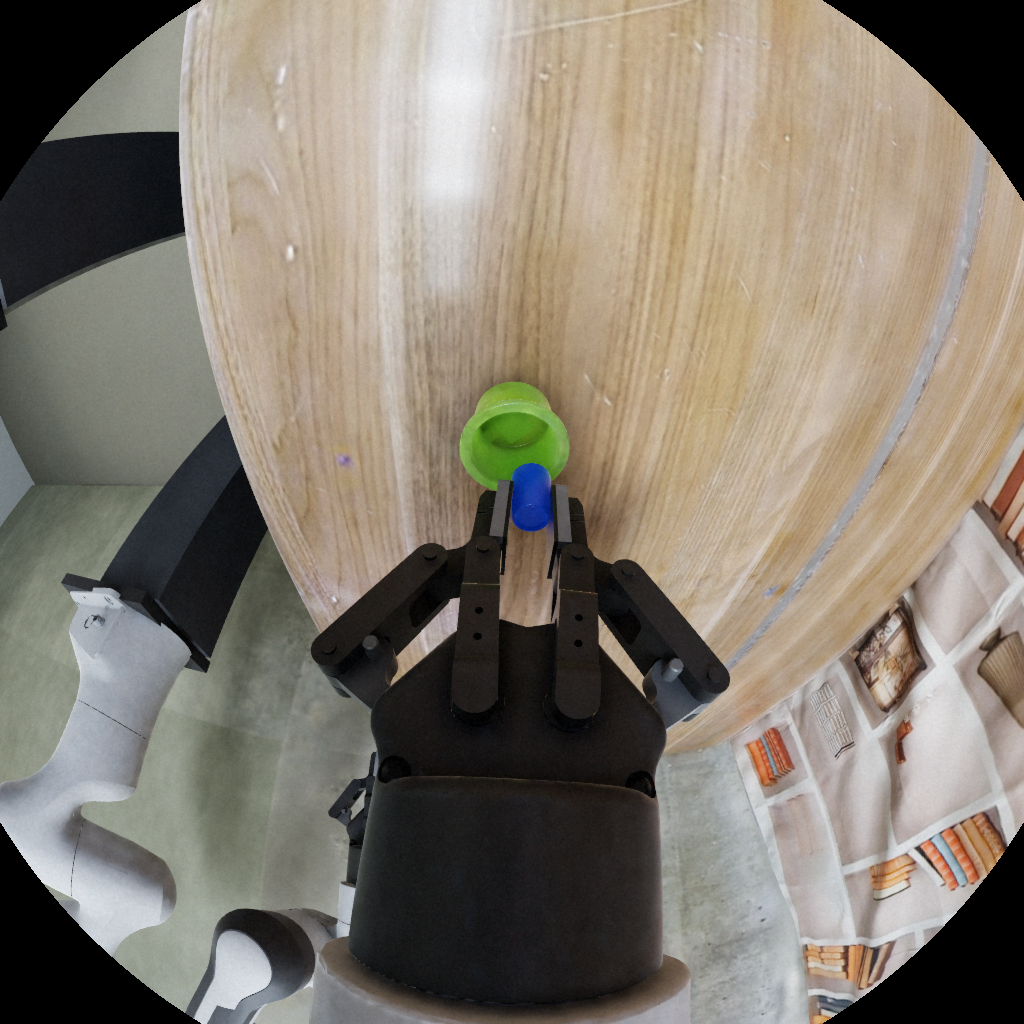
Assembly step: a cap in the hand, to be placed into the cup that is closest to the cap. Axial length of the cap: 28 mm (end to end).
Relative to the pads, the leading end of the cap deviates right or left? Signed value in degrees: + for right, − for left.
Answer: -1
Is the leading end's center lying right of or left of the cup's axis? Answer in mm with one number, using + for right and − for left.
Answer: 7
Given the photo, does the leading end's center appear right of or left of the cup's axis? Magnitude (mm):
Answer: Right, 7 mm
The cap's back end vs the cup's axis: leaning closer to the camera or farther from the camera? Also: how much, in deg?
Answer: Closer, 1°
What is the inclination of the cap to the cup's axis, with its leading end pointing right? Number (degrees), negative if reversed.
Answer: 3
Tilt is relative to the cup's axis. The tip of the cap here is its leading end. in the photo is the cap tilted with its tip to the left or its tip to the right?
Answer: right
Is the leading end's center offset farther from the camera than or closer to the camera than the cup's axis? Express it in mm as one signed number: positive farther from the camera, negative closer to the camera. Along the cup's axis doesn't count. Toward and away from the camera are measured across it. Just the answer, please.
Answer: 12
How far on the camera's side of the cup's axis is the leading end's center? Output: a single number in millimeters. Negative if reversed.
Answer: -12
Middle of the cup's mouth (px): [514, 451]
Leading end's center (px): [531, 478]
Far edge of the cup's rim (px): [517, 486]
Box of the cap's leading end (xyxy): [511, 462, 550, 494]
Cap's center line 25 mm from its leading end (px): [530, 514]
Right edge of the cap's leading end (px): [550, 478]
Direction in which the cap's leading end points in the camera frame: [0.04, -0.66, 0.75]
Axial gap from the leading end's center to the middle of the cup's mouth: 7 mm
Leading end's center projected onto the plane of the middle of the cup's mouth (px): [530, 470]
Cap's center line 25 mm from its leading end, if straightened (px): [534, 515]
